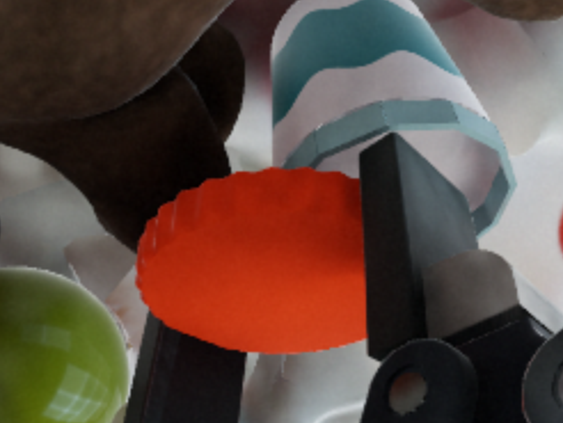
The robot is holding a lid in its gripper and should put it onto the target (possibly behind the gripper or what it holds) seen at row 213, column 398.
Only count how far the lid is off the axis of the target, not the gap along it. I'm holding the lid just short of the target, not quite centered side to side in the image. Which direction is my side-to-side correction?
Rightward.

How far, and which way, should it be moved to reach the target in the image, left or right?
22.0 mm right

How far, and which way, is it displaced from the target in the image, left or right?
22.0 mm left

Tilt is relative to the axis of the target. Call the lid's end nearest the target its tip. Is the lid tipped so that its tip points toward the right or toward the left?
Its tip points toward the right.

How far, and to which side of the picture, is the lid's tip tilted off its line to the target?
4° to the right
